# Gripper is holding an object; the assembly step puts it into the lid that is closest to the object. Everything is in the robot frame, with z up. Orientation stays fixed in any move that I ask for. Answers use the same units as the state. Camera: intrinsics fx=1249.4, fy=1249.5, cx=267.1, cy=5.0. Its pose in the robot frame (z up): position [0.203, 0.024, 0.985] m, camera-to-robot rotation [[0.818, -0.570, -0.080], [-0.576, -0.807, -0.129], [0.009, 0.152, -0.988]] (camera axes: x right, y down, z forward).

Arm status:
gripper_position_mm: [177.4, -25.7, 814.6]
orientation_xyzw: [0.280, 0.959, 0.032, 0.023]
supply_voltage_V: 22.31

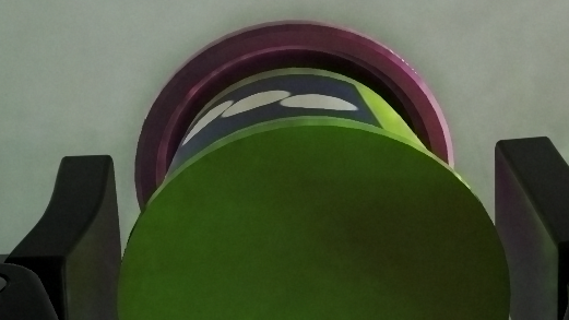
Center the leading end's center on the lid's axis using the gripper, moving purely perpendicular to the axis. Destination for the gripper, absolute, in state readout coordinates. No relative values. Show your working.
Now at [177.4, -25.7, 814.6]
Move by [-0.6, -0.5, 0.0]
x: 177.4 - 0.6 = 176.8
y: -25.7 - 0.5 = -26.2
z: 814.6 + 0.0 = 814.6
So: [176.8, -26.2, 814.6]
